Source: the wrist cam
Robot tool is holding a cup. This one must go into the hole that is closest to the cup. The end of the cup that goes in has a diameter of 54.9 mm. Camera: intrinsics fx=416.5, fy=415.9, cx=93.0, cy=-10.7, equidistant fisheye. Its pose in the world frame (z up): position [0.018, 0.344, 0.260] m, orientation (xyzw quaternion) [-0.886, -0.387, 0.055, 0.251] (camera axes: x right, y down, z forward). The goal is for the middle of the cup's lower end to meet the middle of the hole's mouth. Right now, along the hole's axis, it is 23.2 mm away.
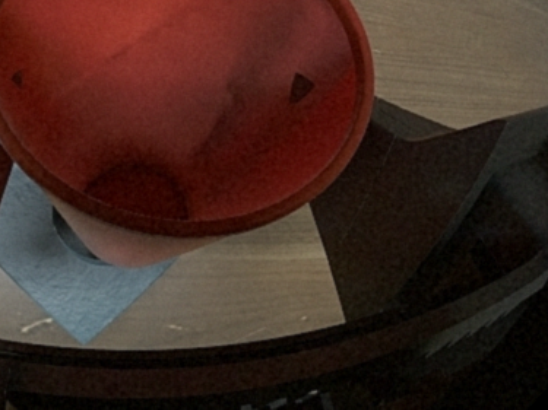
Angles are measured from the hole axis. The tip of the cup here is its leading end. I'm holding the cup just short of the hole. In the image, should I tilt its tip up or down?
Up

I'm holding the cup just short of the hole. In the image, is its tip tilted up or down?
Down

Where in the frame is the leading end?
(132, 215)

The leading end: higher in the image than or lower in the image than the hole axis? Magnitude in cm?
Lower, 0.09 cm

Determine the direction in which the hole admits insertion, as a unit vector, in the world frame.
[0.00, 0.00, -1.00]

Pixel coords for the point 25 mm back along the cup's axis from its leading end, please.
(137, 200)

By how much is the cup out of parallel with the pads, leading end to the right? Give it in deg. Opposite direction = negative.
0

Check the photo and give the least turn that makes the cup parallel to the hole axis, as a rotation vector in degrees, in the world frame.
[7, 15, 0]

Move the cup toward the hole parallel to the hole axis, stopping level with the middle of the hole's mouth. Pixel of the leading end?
(124, 214)

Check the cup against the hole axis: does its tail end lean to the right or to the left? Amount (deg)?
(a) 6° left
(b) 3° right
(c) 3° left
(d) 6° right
a

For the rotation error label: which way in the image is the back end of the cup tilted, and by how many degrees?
Left, 6°

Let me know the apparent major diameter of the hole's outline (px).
112 px

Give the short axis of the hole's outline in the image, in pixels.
107 px

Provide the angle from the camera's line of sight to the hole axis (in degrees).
8°

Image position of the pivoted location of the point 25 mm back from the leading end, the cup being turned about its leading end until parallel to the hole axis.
(144, 216)

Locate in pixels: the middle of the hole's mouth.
(109, 212)

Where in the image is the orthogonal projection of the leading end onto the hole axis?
(116, 213)

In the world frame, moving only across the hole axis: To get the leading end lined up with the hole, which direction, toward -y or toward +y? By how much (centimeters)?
-y, 0.48 cm

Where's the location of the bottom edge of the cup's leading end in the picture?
(134, 268)

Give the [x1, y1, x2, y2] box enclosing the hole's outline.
[52, 158, 164, 266]

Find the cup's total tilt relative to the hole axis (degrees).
17°
